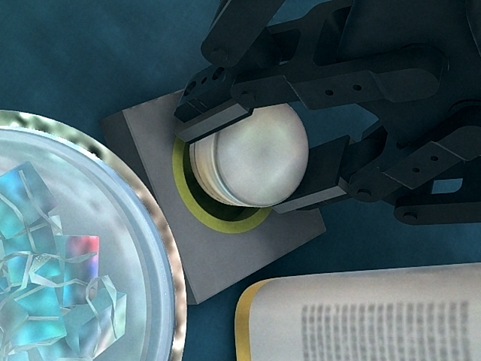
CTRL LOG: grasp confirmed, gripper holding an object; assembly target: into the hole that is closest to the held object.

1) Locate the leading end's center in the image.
(237, 151)

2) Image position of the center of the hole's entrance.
(229, 166)

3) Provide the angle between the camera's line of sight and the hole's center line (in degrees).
37°

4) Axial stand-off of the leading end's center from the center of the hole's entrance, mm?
5 mm

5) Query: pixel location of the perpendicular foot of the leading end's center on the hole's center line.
(236, 165)

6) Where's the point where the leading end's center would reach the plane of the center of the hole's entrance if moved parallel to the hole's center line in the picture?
(230, 153)

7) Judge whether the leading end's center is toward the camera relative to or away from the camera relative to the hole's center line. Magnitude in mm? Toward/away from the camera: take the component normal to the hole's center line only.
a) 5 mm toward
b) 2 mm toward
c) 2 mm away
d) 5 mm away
c

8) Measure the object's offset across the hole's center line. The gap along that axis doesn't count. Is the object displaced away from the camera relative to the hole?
Yes

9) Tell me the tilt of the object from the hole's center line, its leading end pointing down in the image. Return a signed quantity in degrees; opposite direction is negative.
-8

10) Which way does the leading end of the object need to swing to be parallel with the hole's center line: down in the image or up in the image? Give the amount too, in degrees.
down, 8°

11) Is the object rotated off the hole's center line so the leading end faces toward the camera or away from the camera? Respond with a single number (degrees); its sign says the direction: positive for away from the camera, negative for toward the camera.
8

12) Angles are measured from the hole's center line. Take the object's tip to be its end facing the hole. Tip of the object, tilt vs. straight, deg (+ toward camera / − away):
-8°

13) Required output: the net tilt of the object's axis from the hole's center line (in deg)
11°
